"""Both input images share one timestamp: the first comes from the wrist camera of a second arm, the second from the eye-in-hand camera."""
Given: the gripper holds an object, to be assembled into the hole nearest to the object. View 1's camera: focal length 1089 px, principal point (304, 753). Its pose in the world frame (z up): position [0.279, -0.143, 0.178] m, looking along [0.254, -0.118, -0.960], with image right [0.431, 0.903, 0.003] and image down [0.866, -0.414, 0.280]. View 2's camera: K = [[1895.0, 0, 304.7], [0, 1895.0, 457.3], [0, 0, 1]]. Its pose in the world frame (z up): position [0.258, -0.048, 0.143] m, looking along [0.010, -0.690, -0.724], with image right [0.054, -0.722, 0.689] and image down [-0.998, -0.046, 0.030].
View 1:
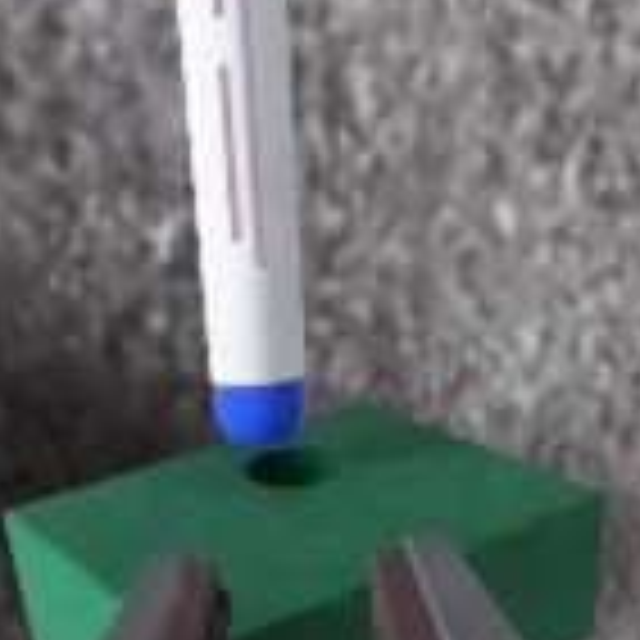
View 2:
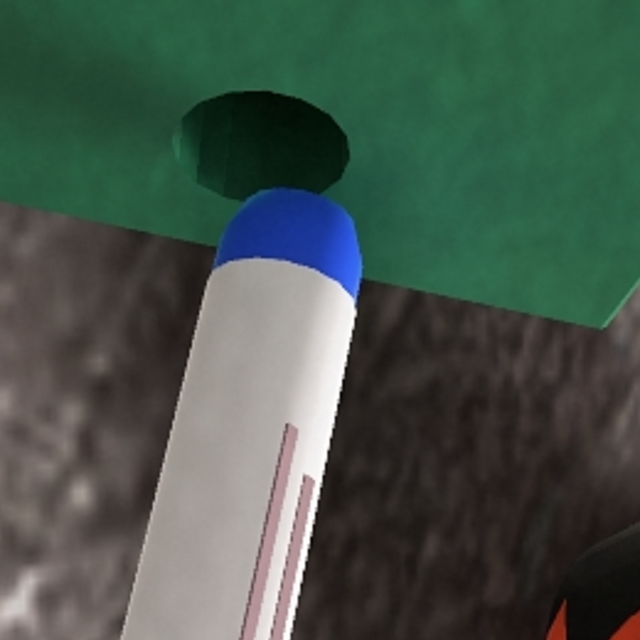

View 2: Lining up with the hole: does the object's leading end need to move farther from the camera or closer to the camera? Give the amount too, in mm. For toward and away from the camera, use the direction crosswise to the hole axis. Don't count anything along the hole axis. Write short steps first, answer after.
View 2: leading end at (302, 200), hole at (261, 149)
View 1: leading end at (263, 449), hole at (296, 466)
Let g be the gap along the axis, d the offset away from view 2's camera, and s the offset to the right in view 2
s ≈ 3.5 mm
In view 2 it looks 3.6 mm out along the axis: 0.78 g + 0.63 d - 0.01 s = 3.6
In view 1 it looks -4.0 mm across the axis (right is positive): -0.71 d - 0.7 s = -4.0
Solving: g = 2.9 mm, d = 2.2 mm
Final answer: 2.2 mm closer
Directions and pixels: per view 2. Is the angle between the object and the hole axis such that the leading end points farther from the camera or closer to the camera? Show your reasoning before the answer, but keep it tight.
Leading end at (302, 200)
30 mm back along its center line: (223, 558)
If it were straight, that would be at (276, 547)
The difference has a component of 19.8 px farther from the camera
At about 6.46 px/mm, that's 19.8 / 6.46 = 3.1 mm
Its back end leans asin(3.1 / 30) = 6° that way, so its leading end points closer to the camera
Final answer: Closer
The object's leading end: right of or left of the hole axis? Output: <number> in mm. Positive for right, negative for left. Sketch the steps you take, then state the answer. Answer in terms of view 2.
Leading end at (302, 200), hole at (261, 149)
Gap along the axis ≈ 2.9 mm
Pushed straight in, it lands at (305, 171)
Its miss has a component of 45.6 px right
Scale that way ≈ 12.96 px/mm
Offset = 45.6 / 12.96 = 3.5 mm
Final answer: 3.5
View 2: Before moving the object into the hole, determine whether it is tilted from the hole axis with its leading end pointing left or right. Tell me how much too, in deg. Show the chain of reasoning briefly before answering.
Leading end at (302, 200)
30 mm back along its center line: (223, 558)
If it were straight, that would be at (276, 547)
The difference has a component of 52.4 px left
At about 14.33 px/mm, that's 52.4 / 14.33 = 3.7 mm
Its back end leans asin(3.7 / 30) = 7° that way, so its leading end points right
Final answer: 7° right
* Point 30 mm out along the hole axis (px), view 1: (278, 208)
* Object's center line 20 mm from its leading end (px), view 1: (251, 276)
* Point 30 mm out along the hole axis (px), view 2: (230, 492)
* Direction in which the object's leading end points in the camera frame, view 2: [0.19, -0.90, 0.40]
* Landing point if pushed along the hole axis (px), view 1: (265, 471)
